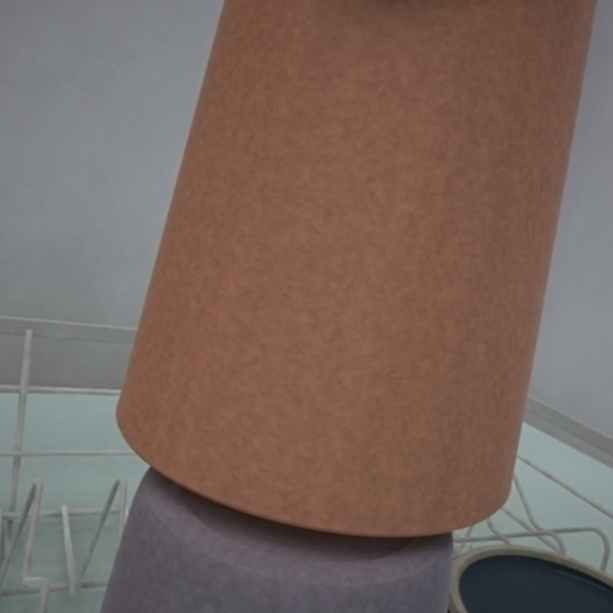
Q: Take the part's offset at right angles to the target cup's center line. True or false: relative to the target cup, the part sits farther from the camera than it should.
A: True
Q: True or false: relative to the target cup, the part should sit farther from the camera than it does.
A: False
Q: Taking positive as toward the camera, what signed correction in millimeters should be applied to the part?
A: +21 mm
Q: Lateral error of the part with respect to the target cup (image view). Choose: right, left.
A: Right
